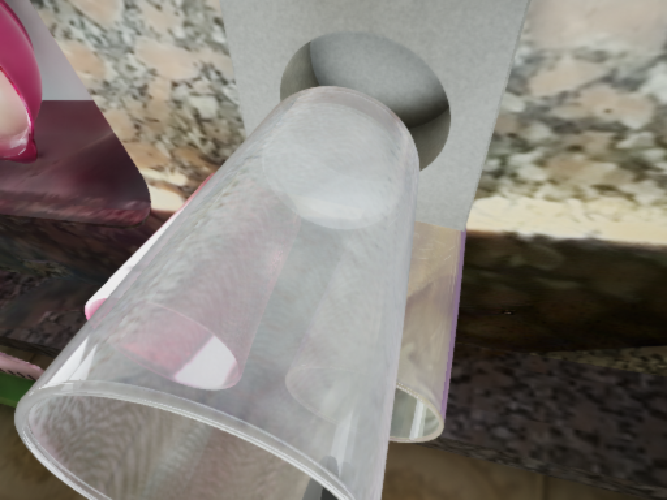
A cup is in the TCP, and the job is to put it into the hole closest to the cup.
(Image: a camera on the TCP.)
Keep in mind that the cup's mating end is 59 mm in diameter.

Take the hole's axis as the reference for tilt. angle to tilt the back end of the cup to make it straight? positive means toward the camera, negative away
-10°
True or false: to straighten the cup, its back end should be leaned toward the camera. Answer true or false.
false
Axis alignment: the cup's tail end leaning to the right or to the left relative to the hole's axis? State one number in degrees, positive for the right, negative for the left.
0
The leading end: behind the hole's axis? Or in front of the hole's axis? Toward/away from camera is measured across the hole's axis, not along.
behind
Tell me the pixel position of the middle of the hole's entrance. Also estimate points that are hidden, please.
(362, 115)
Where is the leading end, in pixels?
(338, 161)
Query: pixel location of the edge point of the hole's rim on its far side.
(336, 171)
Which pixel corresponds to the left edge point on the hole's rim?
(281, 77)
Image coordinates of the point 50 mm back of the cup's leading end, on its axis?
(295, 260)
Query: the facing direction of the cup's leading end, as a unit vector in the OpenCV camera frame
[0.24, -0.66, 0.71]
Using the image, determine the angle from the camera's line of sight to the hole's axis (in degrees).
39°
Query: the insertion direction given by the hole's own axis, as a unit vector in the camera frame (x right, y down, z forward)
[0.30, -0.75, 0.58]
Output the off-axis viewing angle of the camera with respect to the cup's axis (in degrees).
35°
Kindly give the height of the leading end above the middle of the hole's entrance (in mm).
18.2 mm
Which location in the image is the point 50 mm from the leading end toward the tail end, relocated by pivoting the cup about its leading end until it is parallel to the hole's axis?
(286, 276)
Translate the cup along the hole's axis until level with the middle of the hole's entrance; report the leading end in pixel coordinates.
(353, 128)
